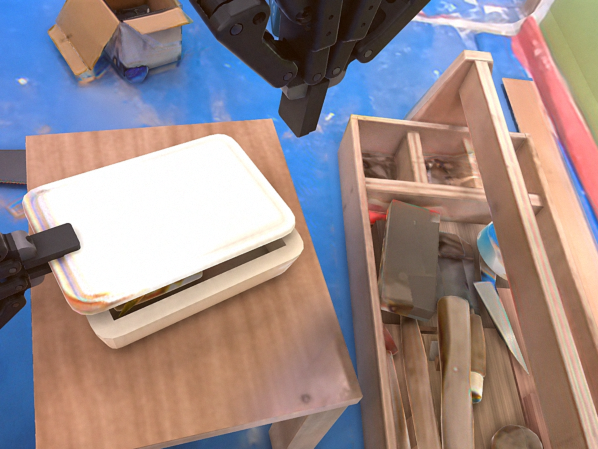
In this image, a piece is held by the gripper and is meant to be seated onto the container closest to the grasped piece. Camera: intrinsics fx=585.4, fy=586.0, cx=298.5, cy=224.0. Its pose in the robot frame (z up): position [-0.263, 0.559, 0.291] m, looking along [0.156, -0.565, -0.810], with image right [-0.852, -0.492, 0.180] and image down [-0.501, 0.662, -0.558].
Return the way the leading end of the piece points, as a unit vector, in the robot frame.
[-0.07, 0.08, -0.99]

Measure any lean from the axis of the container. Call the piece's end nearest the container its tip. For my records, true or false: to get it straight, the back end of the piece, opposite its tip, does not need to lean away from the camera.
True

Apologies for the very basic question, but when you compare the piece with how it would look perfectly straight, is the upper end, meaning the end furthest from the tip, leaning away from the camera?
Yes

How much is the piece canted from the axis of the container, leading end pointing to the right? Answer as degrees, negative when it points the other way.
0

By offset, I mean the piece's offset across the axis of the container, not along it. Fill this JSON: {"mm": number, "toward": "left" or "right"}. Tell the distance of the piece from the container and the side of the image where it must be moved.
{"mm": 12.0, "toward": "right"}

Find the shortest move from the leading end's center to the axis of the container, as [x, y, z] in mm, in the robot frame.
[-17.6, 3.5, 0.0]

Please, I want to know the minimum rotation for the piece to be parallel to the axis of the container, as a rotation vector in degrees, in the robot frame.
[-5, -4, 0]

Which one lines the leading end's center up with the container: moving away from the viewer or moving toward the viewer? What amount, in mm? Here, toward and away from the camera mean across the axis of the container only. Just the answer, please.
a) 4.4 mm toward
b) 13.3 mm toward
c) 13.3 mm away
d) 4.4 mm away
b

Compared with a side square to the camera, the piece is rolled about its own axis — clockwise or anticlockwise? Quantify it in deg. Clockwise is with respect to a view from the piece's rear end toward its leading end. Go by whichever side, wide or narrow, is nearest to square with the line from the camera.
24 deg anticlockwise

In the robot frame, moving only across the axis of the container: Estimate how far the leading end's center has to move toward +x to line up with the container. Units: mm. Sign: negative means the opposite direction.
-17.6

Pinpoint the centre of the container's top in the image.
x=179, y=235

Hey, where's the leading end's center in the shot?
x=163, y=213

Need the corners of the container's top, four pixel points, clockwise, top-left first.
x=39, y=218, x=241, y=149, x=311, y=250, x=99, y=346

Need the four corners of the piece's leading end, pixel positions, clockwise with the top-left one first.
x=17, y=197, x=227, y=134, x=302, y=229, x=76, y=322

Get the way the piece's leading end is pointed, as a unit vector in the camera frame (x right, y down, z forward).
[-0.16, 0.64, 0.75]

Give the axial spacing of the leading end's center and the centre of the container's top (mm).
8.9

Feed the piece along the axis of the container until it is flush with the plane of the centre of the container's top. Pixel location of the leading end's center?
x=163, y=220
